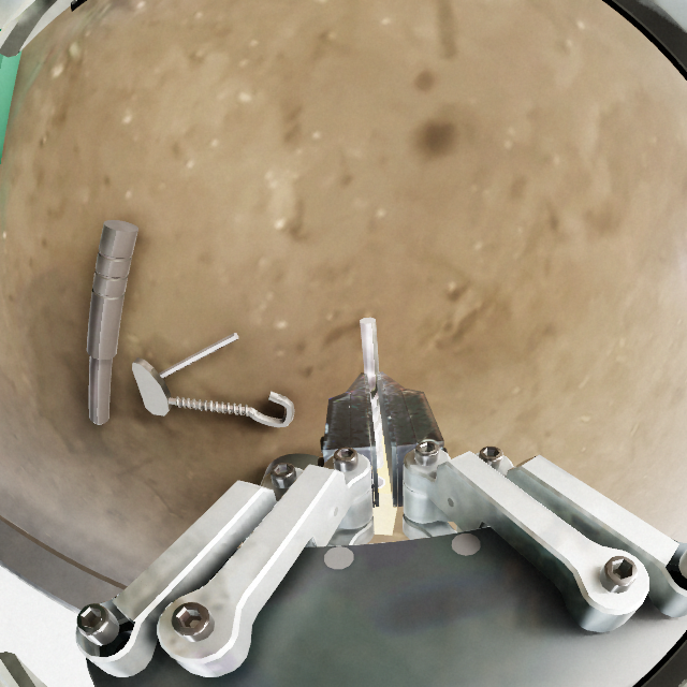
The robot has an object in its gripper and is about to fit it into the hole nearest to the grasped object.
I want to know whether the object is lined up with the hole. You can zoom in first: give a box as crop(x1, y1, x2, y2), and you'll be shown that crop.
crop(340, 410, 450, 520)
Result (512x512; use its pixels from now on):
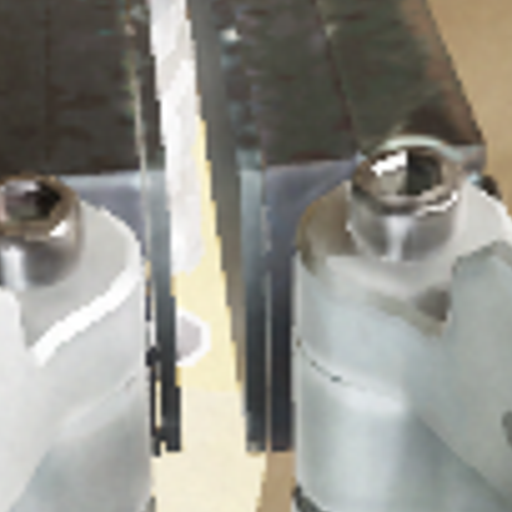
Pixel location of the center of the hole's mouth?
(171, 337)
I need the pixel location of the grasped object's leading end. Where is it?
(175, 254)
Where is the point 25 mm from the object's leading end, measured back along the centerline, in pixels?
(163, 64)
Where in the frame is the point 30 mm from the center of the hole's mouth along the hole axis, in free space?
(191, 127)
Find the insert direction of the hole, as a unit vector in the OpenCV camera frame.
[-0.01, 0.91, 0.41]
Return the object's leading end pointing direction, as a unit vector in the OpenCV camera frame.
[0.10, 0.89, 0.44]
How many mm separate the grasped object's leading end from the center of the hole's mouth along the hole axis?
17.6 mm
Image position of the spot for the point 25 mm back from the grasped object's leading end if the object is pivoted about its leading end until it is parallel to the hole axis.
(192, 56)
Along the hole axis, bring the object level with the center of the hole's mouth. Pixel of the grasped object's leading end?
(163, 371)
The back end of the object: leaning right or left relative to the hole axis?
Left
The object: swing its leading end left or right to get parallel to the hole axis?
Left
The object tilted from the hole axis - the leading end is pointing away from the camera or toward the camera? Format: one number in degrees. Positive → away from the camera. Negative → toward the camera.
3
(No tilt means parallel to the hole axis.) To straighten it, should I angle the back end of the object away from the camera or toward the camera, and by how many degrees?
Away from the camera, 3 degrees
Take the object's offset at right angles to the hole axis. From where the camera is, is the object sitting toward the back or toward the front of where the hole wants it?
front
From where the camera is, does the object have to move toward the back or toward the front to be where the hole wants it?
back
